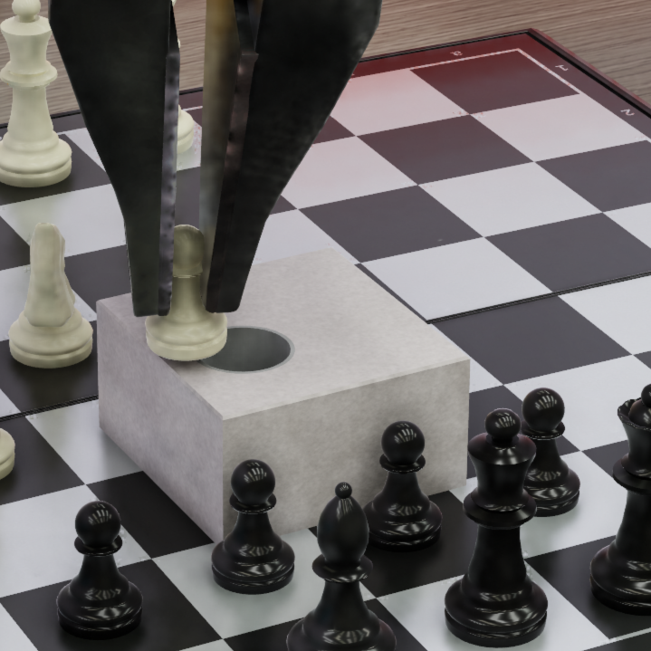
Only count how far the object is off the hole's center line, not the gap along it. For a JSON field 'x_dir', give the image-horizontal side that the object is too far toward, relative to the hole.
left
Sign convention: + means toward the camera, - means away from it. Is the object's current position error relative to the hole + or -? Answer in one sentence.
The error is +.
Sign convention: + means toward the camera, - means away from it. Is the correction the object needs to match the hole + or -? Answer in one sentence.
The correction is -.
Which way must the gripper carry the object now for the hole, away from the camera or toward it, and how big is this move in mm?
Away from the camera, 2.5 mm.
